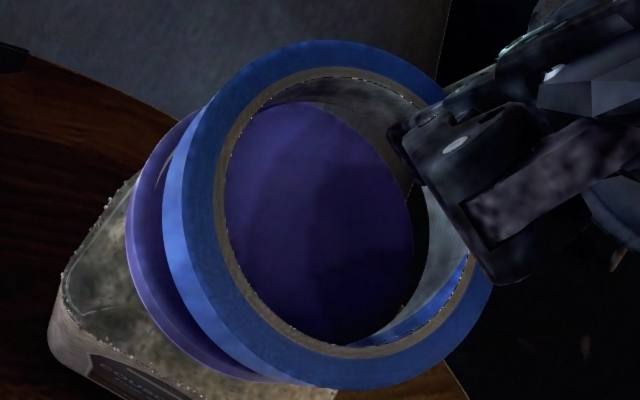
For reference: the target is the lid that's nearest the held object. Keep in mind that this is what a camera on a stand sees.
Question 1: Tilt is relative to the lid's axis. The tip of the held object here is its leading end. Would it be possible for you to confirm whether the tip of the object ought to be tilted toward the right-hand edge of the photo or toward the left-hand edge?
It ought to be tilted toward the right-hand edge.
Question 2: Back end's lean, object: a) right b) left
a
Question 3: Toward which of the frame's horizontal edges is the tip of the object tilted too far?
Toward the top edge
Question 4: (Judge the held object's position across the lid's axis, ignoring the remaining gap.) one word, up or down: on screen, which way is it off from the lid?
down
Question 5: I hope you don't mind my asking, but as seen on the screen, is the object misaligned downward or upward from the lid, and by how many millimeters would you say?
Downward, 1 mm
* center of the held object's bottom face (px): (322, 221)
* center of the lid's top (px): (284, 226)
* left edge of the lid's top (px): (133, 209)
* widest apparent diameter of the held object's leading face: 323 px
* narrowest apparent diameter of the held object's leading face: 291 px
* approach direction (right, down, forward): [-0.36, 0.31, 0.88]
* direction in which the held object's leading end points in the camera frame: [-0.40, 0.18, 0.90]
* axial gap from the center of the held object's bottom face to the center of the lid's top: 0.012 m
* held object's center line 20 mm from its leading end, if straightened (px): (347, 201)
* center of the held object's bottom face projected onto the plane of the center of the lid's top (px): (308, 232)
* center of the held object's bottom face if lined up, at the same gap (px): (296, 215)
